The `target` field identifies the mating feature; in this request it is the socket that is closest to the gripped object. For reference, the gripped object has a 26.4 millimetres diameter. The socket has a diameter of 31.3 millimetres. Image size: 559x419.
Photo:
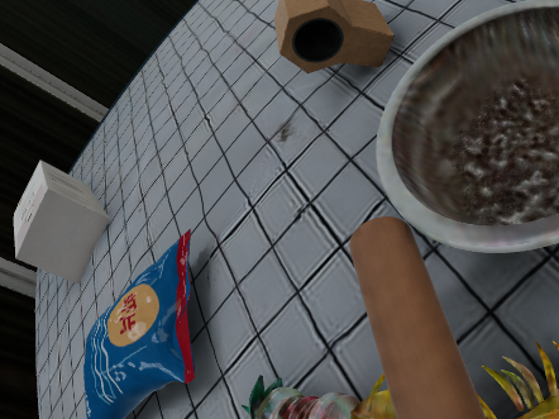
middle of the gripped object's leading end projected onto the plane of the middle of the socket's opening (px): (317, 41)

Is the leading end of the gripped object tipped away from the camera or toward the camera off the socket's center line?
away

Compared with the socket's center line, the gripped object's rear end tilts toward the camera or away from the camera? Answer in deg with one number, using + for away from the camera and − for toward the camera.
-7
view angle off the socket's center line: 28°
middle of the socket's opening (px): (318, 40)
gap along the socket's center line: 17.79 cm
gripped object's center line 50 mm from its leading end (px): (414, 339)
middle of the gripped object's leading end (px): (380, 239)
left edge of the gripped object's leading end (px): (350, 250)
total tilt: 7°
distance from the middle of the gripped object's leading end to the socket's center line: 0.05 cm
